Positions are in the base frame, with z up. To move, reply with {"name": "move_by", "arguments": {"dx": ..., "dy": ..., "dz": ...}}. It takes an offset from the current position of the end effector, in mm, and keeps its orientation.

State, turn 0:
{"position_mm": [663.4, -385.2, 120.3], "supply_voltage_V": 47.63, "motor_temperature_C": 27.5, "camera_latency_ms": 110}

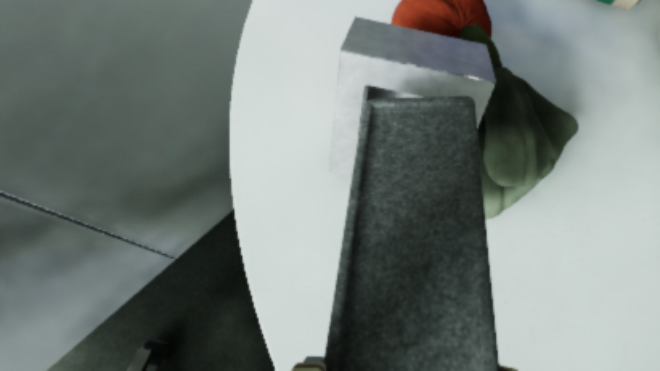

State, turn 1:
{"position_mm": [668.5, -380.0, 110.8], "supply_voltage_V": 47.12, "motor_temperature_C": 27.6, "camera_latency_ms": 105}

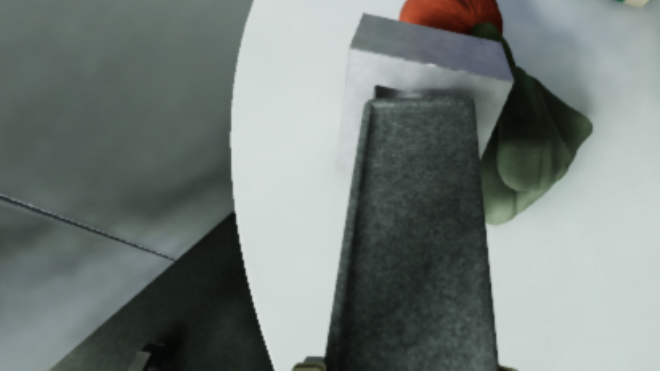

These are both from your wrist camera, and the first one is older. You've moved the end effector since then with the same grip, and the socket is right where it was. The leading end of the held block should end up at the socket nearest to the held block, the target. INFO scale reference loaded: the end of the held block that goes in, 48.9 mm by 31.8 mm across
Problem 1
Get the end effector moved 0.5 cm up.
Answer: {"name": "move_by", "arguments": {"dx": 0.0, "dy": 0.0, "dz": 5.0}}
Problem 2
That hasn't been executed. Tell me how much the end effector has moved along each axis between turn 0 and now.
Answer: [5.1, 5.2, -9.5]
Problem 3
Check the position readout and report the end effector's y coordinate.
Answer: -380.0
